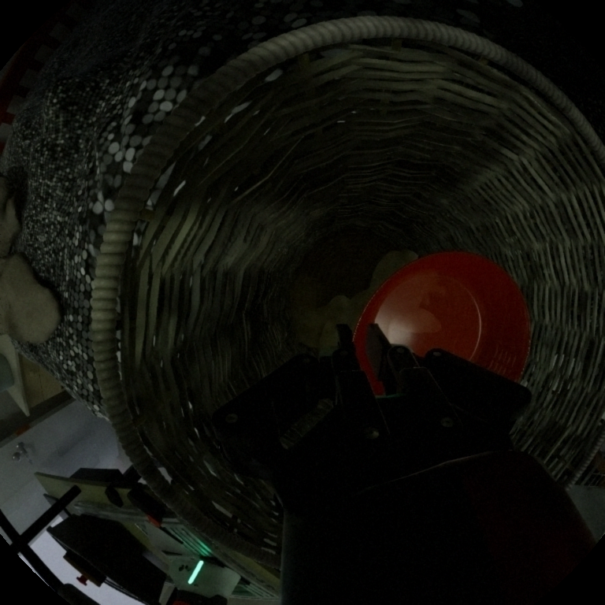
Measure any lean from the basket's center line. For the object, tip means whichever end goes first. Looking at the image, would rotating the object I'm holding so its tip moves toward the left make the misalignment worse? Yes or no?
No
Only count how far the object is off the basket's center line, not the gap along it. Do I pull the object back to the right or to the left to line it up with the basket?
left
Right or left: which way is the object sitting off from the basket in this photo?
right
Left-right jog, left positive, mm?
22.1 mm
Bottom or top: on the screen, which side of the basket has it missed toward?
top
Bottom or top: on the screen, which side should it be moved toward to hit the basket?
bottom
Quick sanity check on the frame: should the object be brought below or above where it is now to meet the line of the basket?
Below
